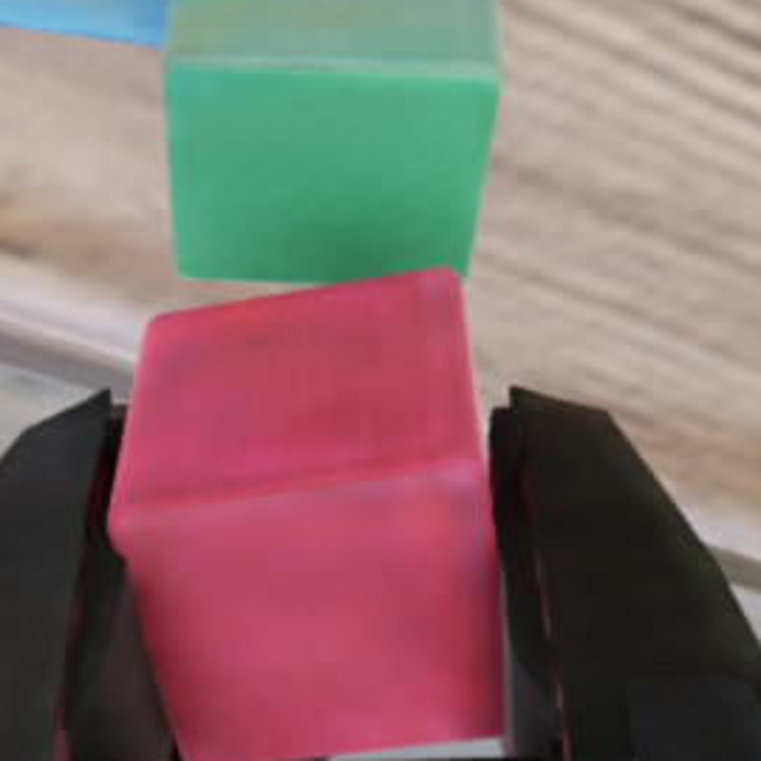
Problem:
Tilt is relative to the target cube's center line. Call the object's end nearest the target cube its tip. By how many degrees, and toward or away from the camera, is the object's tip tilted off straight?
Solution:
19 degrees, away from the camera.
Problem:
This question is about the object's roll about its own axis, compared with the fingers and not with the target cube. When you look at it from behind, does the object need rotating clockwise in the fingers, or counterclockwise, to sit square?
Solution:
clockwise
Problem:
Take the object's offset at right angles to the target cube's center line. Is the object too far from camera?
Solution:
Yes
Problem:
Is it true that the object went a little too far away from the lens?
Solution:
Yes
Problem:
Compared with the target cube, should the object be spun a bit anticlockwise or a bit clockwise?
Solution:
clockwise
